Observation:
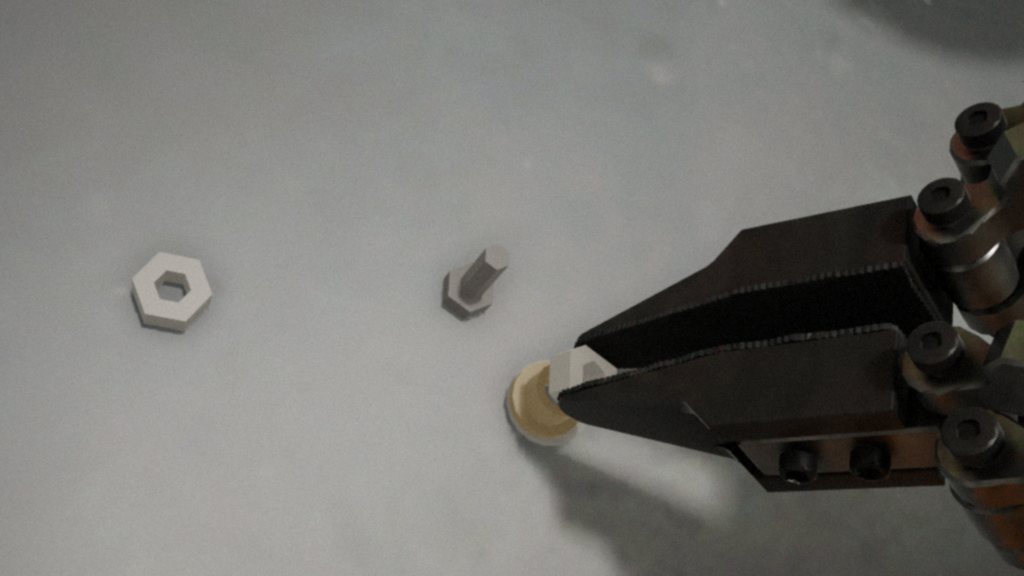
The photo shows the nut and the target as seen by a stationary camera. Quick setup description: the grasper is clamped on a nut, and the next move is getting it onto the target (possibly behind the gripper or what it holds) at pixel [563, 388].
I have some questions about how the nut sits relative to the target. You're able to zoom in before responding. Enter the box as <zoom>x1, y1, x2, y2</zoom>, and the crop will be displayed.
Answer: <zoom>510, 330, 630, 450</zoom>
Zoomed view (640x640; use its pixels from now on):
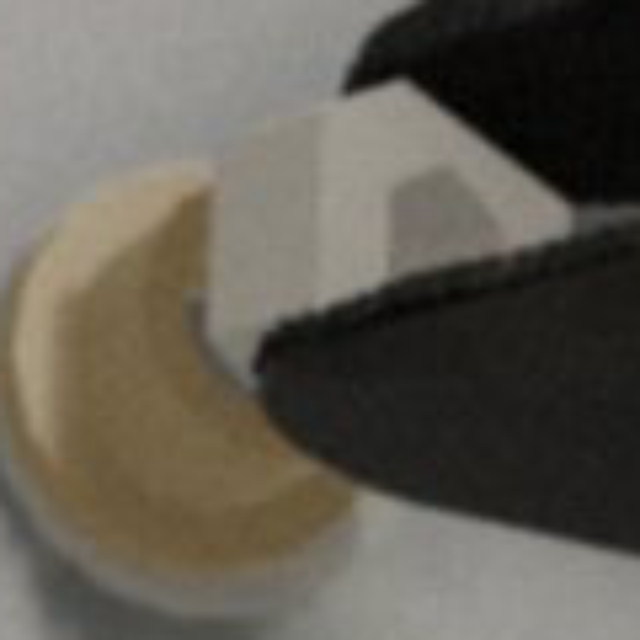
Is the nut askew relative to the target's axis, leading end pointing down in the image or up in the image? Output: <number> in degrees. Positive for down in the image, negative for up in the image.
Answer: -1
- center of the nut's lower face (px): [336, 283]
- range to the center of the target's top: 18.6 cm
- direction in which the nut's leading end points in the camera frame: [-0.66, 0.26, 0.70]
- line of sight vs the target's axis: 28°
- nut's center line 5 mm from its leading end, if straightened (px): [397, 240]
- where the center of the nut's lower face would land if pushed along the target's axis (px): [280, 322]
